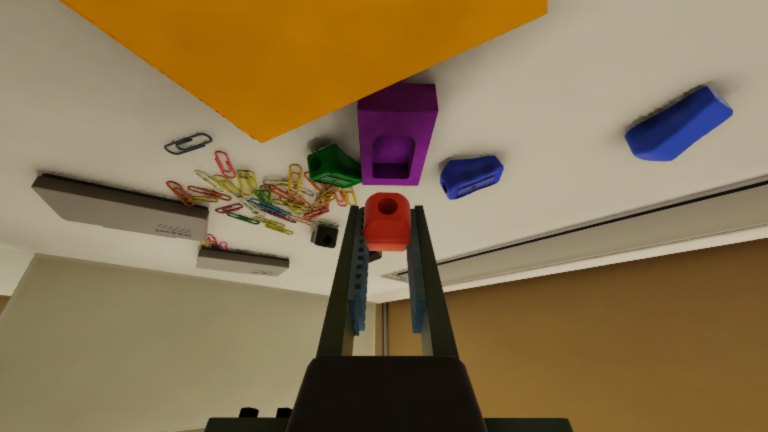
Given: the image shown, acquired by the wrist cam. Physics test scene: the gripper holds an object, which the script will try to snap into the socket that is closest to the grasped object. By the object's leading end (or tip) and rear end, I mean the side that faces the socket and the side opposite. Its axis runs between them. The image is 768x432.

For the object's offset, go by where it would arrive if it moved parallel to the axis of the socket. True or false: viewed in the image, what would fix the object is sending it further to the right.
True
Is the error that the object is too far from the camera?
No
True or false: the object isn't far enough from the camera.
True
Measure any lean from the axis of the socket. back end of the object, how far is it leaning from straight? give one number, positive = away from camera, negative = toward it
-7°
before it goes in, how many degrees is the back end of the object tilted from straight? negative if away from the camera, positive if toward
+7°
